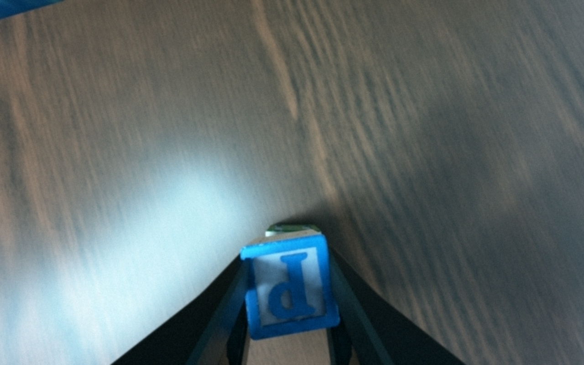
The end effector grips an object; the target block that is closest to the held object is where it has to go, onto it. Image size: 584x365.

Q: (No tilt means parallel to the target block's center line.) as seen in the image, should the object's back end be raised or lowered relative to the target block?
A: it should be lowered.

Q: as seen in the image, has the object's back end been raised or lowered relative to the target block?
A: it's been raised.

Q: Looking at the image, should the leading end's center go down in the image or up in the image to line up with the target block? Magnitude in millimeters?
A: Down, 0.1 mm

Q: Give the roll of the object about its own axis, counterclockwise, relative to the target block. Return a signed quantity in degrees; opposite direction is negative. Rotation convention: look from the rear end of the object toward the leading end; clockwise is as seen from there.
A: 8.7

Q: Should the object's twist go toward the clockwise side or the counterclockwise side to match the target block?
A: clockwise
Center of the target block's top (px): [293, 259]
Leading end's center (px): [288, 265]
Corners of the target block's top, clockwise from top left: [265, 230], [321, 230], [321, 289], [264, 289]
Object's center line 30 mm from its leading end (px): [289, 285]
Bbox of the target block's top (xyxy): [264, 230, 321, 289]
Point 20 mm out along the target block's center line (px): [294, 271]
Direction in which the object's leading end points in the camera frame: [-0.02, 0.16, 0.99]

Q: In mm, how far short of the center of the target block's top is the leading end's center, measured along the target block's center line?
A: Unclear when looking along the axis: probably 4 to 17 mm. A look from the side would settle it.
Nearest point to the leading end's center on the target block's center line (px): [294, 265]
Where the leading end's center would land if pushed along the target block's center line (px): [288, 259]
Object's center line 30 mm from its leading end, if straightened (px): [289, 291]
